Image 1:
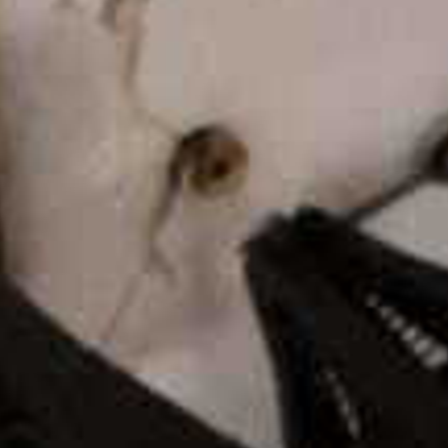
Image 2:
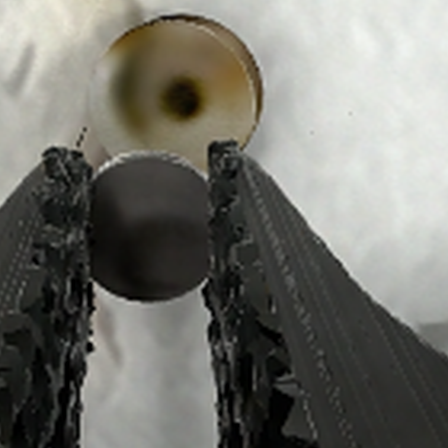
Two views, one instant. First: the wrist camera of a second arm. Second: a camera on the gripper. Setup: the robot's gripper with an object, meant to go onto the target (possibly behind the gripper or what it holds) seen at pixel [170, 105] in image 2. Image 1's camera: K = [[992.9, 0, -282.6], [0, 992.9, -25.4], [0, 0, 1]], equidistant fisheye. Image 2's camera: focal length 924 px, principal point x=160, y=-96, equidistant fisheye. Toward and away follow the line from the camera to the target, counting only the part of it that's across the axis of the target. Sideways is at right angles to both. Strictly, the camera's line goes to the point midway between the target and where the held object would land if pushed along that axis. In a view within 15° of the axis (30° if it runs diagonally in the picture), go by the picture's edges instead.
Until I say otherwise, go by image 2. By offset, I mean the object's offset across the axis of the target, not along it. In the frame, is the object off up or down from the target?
down
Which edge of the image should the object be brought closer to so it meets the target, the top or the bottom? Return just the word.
top
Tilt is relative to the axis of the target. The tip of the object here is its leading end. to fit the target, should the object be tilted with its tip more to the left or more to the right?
right
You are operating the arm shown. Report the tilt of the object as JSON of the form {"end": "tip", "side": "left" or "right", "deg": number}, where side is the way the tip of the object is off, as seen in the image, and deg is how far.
{"end": "tip", "side": "left", "deg": 14}
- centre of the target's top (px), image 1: x=215, y=174
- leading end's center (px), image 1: x=266, y=239
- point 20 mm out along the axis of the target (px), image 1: x=247, y=210
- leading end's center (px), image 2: x=149, y=222
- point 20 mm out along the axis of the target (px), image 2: x=129, y=139
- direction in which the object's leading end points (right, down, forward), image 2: [0.00, 0.09, 1.00]
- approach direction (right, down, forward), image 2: [0.25, 0.00, 0.97]
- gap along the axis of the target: 25.0 mm
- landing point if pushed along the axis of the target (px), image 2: x=195, y=164
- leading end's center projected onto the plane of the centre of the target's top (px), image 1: x=226, y=193
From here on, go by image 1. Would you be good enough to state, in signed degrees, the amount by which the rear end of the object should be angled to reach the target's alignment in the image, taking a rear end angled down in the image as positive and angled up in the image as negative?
+15°
